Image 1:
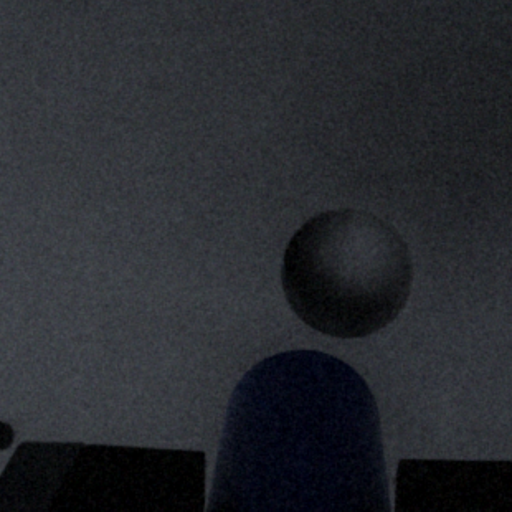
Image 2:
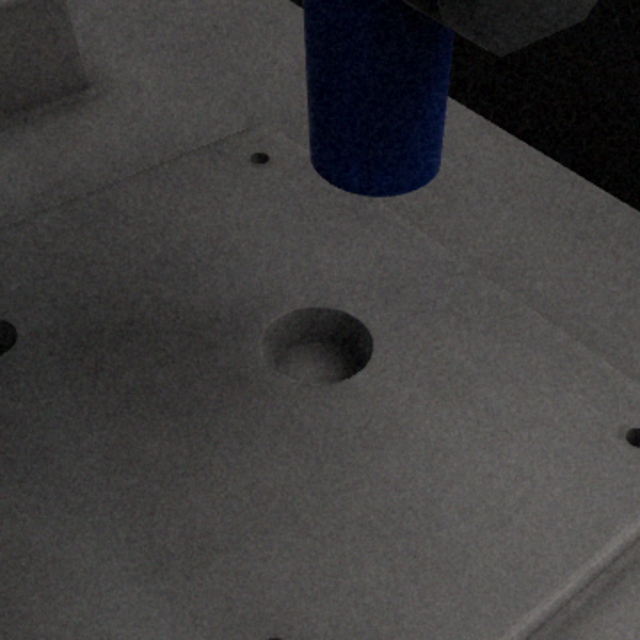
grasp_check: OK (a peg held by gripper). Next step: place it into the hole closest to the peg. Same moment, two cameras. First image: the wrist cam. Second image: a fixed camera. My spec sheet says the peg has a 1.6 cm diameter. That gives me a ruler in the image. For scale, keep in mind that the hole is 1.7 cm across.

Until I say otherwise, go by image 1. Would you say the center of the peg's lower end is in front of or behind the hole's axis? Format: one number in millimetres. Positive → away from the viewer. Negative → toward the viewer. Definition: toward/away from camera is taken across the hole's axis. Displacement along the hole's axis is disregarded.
6
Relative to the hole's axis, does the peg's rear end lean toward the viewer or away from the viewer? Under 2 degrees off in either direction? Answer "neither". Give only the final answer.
neither
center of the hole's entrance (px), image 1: (348, 273)
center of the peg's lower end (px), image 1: (302, 424)
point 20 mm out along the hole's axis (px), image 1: (354, 331)
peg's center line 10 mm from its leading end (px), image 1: (300, 473)
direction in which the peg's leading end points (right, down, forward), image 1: [0.00, -0.05, 1.00]
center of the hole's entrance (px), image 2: (316, 343)
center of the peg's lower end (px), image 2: (375, 160)
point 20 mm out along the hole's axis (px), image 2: (310, 226)
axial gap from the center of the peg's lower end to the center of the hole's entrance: 29 mm
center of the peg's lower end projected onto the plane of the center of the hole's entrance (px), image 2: (371, 344)
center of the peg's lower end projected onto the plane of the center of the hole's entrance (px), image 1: (303, 319)
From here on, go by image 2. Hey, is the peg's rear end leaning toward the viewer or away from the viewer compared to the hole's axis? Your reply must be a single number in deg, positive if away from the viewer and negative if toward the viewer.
0
